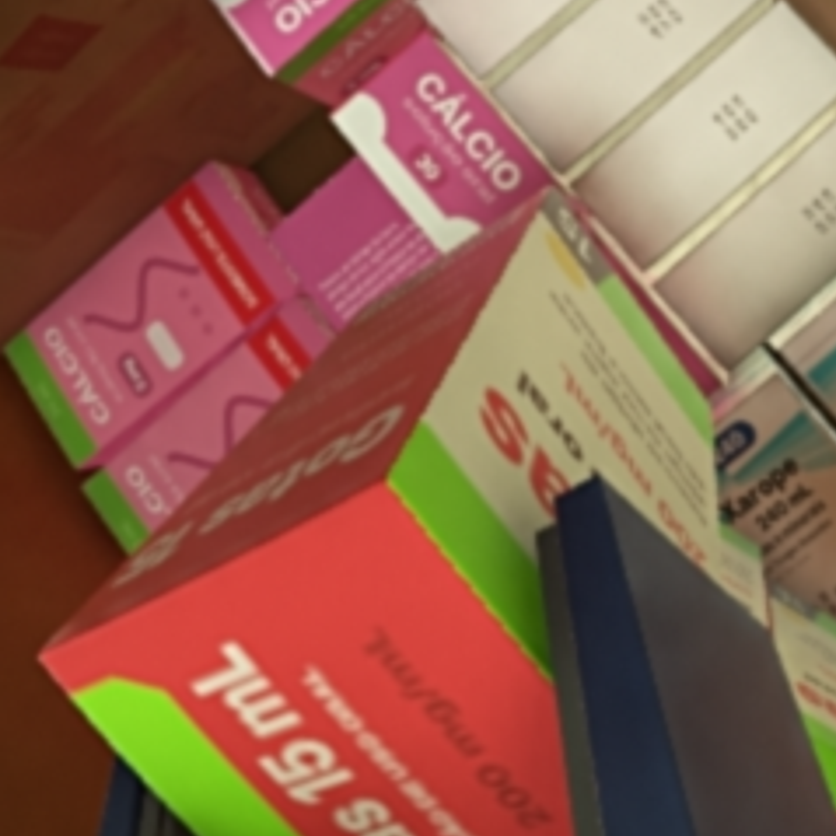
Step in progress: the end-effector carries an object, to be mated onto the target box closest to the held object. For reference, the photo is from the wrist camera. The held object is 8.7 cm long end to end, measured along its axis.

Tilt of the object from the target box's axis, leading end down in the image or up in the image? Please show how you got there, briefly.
Leading end at (535, 360)
50 mm back along its center line: (471, 536)
If it were straight, that would be at (443, 390)
The difference has a component of 149.2 px down in the image
At about 10.13 px/mm, that's 149.2 / 10.13 = 14.7 mm
Its back end leans asin(14.7 / 50) = 17° that way, so its leading end points up in the image
=> up

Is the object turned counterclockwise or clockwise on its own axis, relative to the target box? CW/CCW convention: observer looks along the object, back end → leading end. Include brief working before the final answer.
Across its leading end, its midline runs from (454, 246) to (614, 466)
Matched to the target box, that would run from (441, 256) to (627, 457)
So it's rolled about 7° clockwise
=> clockwise

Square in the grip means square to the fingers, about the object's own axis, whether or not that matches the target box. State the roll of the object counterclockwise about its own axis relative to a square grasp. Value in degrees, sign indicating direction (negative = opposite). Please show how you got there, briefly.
Across its leading end, its midline runs from (454, 246) to (614, 466)
Square in the fingers, that would run from (455, 246) to (613, 466)
So it's rolled about 0°
=> 0

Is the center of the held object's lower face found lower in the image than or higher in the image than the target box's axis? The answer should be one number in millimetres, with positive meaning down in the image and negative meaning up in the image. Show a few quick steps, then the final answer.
Leading end at (535, 360), target box at (598, 343)
Gap along the axis ≈ 114.8 mm
Pushed straight on, it lands at (618, 331)
Its miss has a component of 12.0 px up in the image
Scale that way ≈ 4.06 px/mm
Offset = 12.0 / 4.06 = 3.0 mm
=> -3.0

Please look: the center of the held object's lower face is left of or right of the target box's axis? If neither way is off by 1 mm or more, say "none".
right

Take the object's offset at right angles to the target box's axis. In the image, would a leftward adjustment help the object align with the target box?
Yes

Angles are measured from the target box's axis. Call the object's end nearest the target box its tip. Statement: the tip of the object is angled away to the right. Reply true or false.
false

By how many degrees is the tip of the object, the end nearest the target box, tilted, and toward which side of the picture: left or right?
2° to the left

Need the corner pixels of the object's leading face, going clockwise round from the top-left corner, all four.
(361, 306), (553, 181), (712, 408), (519, 518)

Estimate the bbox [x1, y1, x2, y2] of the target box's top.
[482, 212, 721, 462]

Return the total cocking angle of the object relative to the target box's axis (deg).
17 deg
